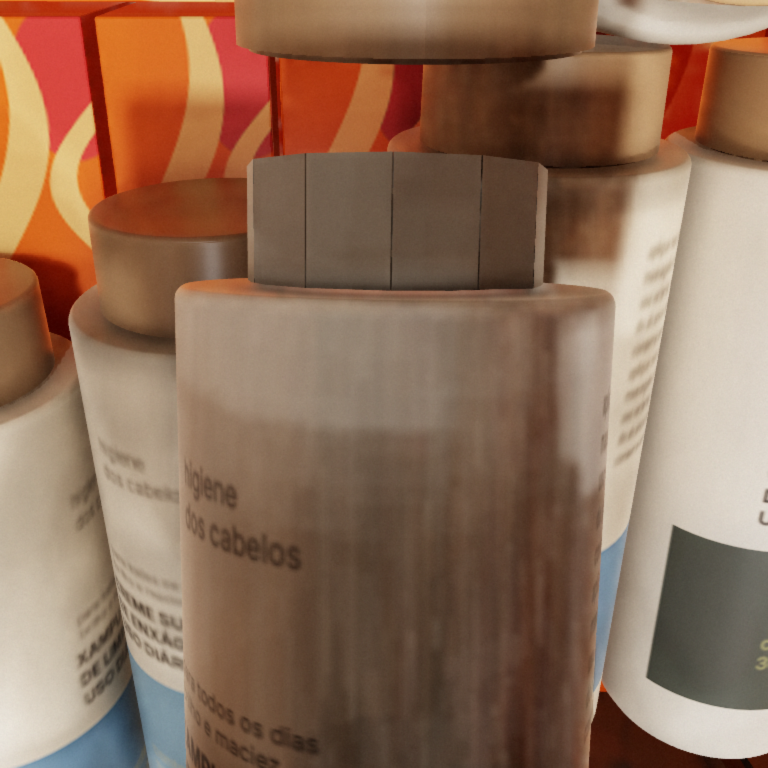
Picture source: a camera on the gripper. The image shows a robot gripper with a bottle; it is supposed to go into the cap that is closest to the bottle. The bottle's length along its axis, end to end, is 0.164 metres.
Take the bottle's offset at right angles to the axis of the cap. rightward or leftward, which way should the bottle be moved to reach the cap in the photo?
rightward
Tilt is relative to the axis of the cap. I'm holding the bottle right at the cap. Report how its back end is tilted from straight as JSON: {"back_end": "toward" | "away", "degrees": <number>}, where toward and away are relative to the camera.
{"back_end": "toward", "degrees": 16}
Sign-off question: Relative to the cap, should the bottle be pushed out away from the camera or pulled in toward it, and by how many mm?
Out away from the camera, 4.4 mm
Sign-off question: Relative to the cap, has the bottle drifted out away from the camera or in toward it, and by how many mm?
In toward the camera, 4.4 mm
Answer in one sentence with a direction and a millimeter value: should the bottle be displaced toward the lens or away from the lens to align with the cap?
It should be displaced 4.4 mm away from the lens.
